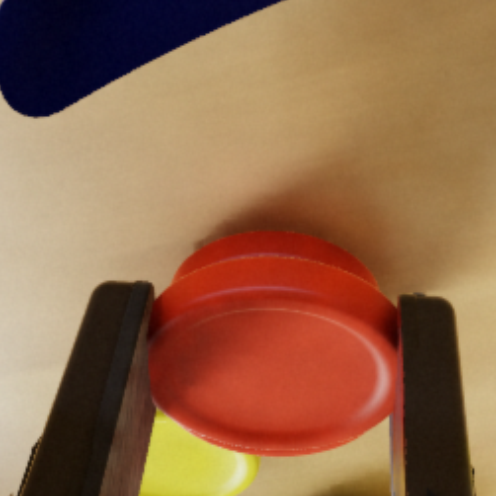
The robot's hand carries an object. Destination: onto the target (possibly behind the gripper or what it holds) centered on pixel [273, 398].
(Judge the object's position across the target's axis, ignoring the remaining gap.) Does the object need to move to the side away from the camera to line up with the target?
Yes
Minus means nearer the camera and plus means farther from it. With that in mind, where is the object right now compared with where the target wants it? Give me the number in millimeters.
-19.4 mm
